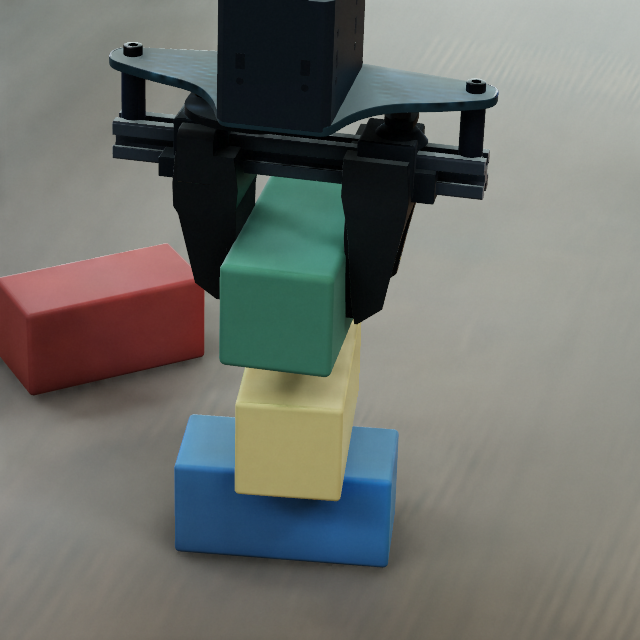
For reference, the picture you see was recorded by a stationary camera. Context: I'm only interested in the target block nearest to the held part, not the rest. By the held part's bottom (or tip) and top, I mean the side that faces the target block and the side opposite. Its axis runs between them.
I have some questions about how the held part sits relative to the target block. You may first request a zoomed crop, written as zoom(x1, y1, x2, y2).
zoom(120, 170, 450, 500)
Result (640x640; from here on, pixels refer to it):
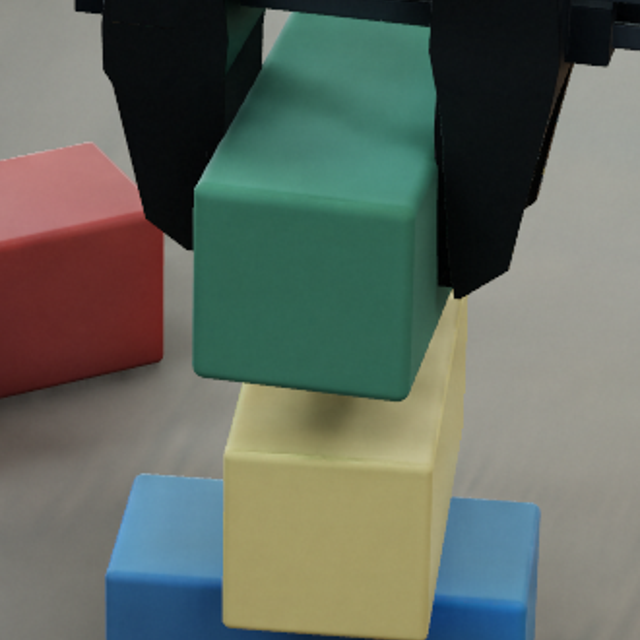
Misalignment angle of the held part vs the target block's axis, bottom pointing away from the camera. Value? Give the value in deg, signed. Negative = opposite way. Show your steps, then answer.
Bottom at (344, 291)
20 mm back along its center line: (348, 164)
If it were straight, that would be at (347, 165)
The difference has a component of 0.6 px further from the camera
At about 3.26 px/mm, that's 0.6 / 3.26 = 0.2 mm
Its top leans asin(0.2 / 20) = 1° that way, so its bottom points nearer to the camera
Answer: -1
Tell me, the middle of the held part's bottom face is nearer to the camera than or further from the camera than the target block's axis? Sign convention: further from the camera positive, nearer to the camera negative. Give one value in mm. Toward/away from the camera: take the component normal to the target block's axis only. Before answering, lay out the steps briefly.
Bottom at (344, 291), target block at (351, 351)
Gap along the axis ≈ 12.7 mm
Pushed straight on, it lands at (342, 370)
Its miss has a component of 19.0 px nearer to the camera
Scale that way ≈ 3.43 px/mm
Offset = 19.0 / 3.43 = 5.5 mm
Answer: -5.5
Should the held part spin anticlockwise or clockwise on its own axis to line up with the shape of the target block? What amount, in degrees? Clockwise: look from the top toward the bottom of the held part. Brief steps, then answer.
Across its bottom, its midline runs from (240, 279) to (449, 304)
Matched to the target block, that would run from (239, 284) to (450, 299)
So it's rolled about 6° clockwise
Answer: Anticlockwise, 6 deg
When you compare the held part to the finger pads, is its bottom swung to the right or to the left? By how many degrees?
0 deg
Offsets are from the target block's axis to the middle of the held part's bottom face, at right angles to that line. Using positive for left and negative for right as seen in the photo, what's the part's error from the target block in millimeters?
+1.2 mm
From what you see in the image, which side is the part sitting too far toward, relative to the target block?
The left
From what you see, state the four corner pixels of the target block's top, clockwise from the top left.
(275, 243), (472, 257), (434, 468), (220, 453)
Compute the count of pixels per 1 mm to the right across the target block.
7.0
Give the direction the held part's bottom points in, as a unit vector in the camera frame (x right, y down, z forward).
[-0.03, 0.88, 0.47]
